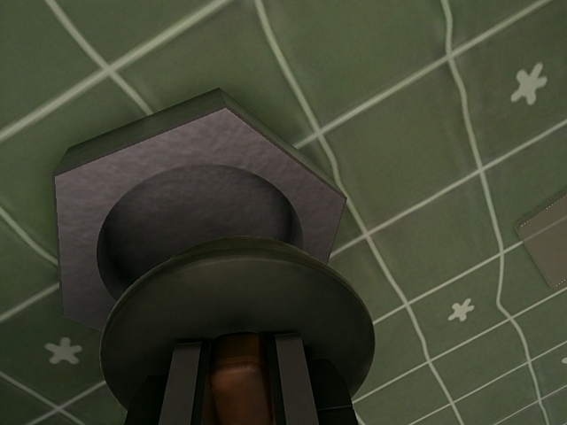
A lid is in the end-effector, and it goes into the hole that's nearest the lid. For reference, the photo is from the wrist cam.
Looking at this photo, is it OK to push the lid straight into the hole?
Not yet. Tilt the lid's tail end 7.4° to the right, pivoting on its leading end. Shift the lid 7.0 mm to the left and 0.9 mm nearer to the camera. Then guide it straight in.

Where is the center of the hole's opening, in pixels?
[206, 257]

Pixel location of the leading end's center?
[242, 318]

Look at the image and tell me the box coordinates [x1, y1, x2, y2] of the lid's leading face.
[139, 234, 339, 385]

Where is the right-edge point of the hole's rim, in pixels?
[303, 241]

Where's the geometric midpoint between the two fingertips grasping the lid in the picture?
[243, 397]

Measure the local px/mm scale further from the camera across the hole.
2.7

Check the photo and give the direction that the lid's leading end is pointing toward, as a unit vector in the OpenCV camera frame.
[-0.10, -0.49, 0.87]

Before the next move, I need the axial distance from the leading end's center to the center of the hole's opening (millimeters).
27.0

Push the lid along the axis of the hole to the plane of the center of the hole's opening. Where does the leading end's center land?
[229, 255]
